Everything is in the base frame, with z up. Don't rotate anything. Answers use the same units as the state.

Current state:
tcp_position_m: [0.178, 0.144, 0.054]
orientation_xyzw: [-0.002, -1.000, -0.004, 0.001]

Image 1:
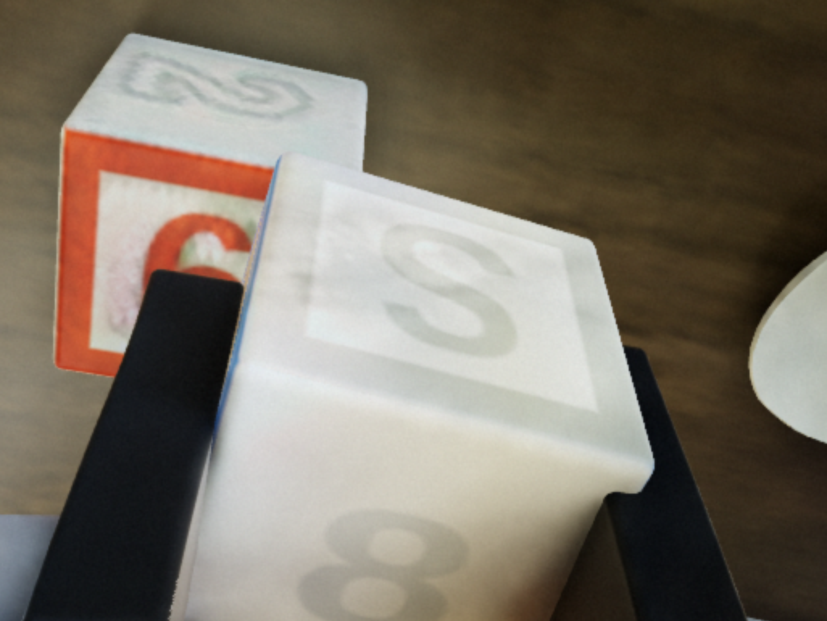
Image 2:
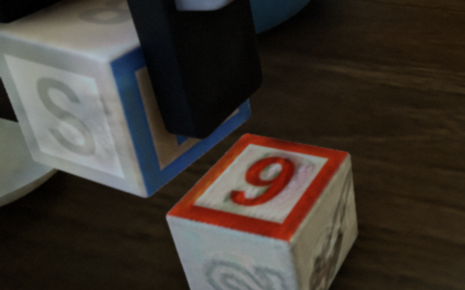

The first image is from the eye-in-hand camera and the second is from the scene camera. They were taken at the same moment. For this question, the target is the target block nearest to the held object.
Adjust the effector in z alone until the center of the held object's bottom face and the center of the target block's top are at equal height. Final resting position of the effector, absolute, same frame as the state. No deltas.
[0.178, 0.144, 0.040]
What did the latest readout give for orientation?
[-0.002, -1.000, -0.004, 0.001]
